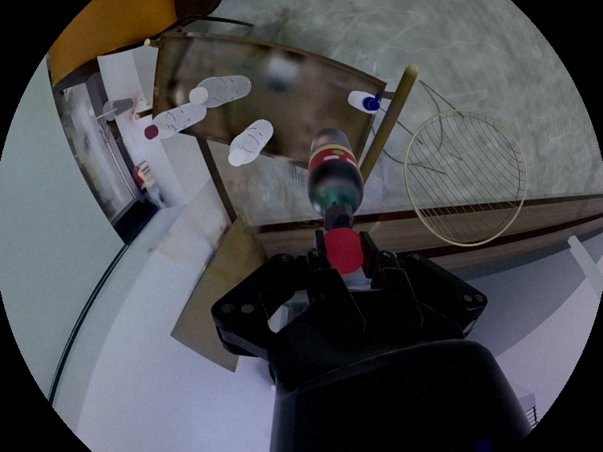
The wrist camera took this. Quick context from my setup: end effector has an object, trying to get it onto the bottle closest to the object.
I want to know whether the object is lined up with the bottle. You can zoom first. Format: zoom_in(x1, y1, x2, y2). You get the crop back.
zoom_in(290, 170, 390, 270)
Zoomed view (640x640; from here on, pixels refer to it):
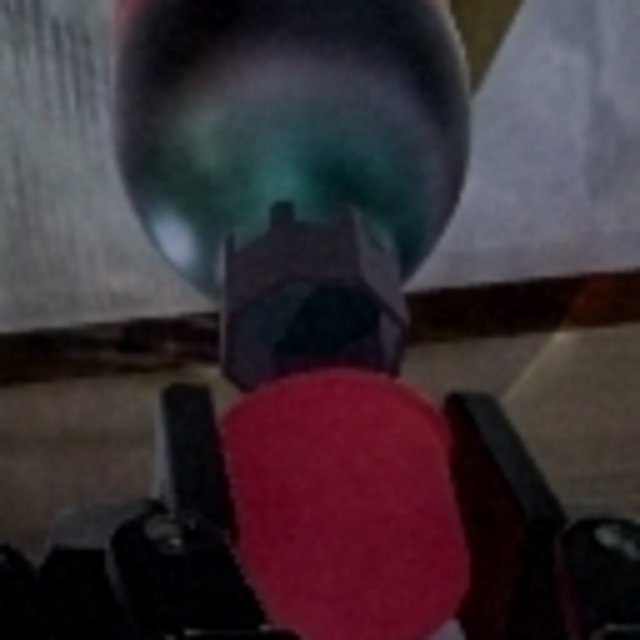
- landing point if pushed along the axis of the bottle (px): (316, 379)
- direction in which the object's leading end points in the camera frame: [0.03, -0.63, 0.77]
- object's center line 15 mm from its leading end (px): (339, 558)
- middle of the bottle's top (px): (313, 351)
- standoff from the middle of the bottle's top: 0.0171 m
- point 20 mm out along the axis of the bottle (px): (324, 456)
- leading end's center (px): (325, 468)
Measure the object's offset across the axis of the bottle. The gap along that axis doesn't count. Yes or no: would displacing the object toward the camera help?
Yes
